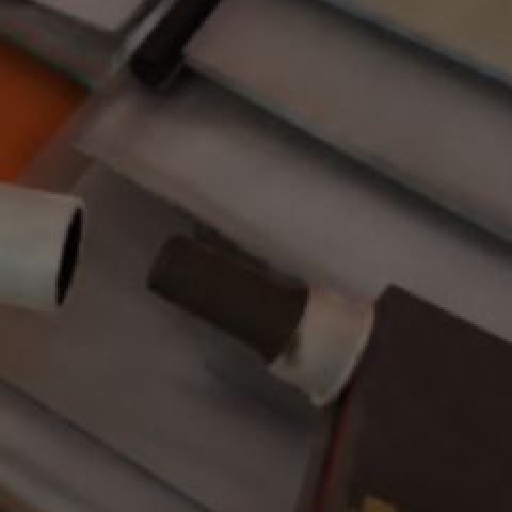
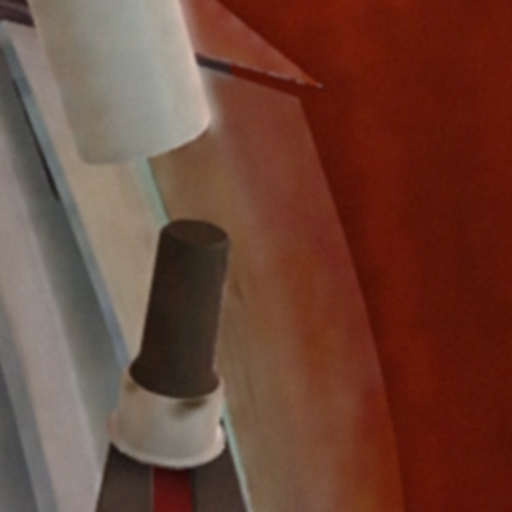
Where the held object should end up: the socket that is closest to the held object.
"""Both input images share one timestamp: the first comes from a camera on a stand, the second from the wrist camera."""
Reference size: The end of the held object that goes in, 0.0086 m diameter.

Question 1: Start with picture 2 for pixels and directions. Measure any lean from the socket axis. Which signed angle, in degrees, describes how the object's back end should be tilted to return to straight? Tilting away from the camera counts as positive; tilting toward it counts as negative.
-5°

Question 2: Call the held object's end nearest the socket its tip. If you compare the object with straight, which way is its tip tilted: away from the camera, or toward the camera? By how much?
Toward the camera, 5 degrees

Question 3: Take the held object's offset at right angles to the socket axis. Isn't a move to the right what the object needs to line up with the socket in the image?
No

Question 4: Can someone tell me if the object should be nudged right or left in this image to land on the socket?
It should be nudged left.

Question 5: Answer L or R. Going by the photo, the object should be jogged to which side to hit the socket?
L

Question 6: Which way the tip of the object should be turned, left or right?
It should be turned to the left.
